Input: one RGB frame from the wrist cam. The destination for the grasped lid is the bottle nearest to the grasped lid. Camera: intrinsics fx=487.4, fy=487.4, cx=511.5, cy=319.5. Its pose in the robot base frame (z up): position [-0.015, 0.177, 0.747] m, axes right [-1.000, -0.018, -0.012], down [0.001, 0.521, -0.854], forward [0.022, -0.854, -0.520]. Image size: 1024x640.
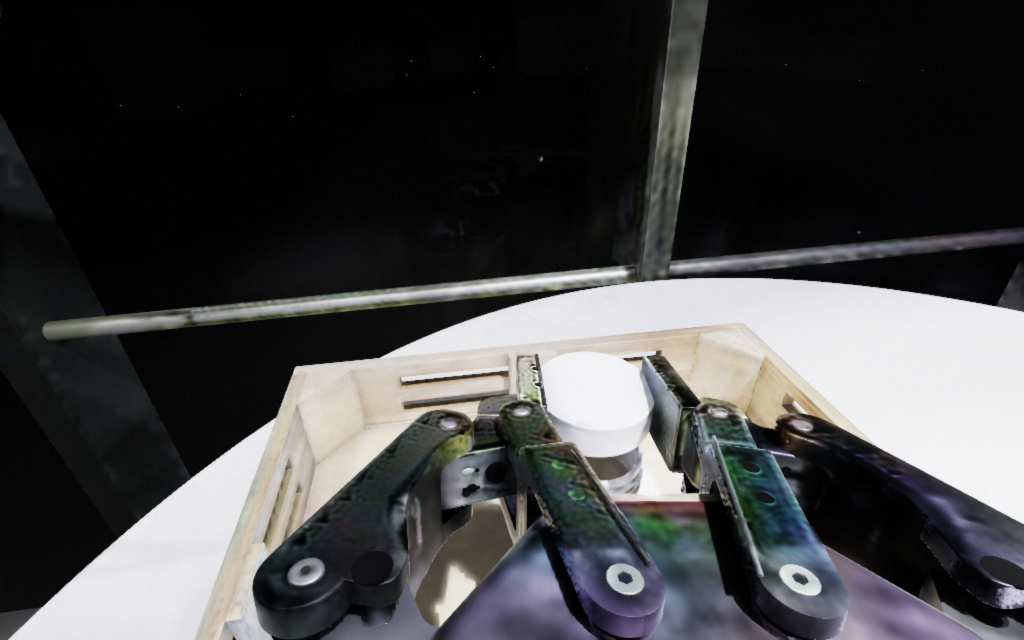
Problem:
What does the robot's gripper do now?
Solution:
Move the grasped lid 2.5 mm to the right and 4.2 mm further from the camera. Then push it straight on.

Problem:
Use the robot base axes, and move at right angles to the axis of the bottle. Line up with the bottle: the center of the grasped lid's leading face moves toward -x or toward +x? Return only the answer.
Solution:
-x

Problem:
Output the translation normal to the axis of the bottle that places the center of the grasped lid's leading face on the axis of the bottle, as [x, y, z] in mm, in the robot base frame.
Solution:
[-3.3, -3.6, 0.0]

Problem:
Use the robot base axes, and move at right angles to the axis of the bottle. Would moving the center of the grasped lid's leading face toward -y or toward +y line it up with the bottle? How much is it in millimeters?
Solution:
3.6 mm -y

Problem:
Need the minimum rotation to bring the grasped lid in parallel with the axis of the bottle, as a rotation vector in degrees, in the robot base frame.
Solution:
[1, 2, 0]
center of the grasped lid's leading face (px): x=590, y=412
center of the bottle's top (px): x=594, y=445
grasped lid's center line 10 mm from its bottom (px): x=593, y=390
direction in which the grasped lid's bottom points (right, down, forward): [-0.02, 0.85, 0.53]
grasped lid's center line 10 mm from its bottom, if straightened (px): x=592, y=390
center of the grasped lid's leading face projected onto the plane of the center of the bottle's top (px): x=586, y=453
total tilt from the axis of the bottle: 2°
